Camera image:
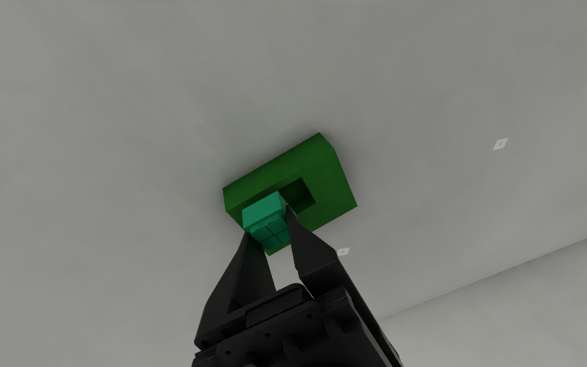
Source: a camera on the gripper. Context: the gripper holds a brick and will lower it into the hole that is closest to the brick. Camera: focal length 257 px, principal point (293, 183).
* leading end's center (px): (269, 212)
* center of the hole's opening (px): (291, 200)
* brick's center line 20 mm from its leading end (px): (273, 230)
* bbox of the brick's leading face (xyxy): [241, 190, 296, 231]
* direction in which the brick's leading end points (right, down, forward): [-0.20, -0.61, 0.76]
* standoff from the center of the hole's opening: 11.1 mm
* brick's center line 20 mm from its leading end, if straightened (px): (275, 229)
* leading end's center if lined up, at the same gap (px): (295, 208)
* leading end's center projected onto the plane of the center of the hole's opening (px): (267, 203)

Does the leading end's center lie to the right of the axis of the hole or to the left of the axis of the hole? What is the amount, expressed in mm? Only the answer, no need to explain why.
left, 20.0 mm

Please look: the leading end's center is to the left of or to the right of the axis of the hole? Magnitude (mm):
left, 20.0 mm

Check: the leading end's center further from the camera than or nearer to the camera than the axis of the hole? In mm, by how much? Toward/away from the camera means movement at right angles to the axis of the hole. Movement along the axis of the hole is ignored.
nearer, 7.6 mm

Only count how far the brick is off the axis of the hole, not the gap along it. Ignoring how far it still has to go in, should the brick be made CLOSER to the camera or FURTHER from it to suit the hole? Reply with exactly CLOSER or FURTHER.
FURTHER

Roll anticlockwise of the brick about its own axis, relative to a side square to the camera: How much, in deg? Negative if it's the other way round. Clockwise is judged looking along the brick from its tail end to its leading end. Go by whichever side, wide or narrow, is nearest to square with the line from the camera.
23

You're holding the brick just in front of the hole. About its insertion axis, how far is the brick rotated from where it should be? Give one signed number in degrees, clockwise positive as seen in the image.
-3°

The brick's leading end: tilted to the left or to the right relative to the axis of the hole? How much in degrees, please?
right, 6 deg

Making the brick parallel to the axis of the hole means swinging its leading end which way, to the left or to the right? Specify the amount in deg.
left, 6 deg
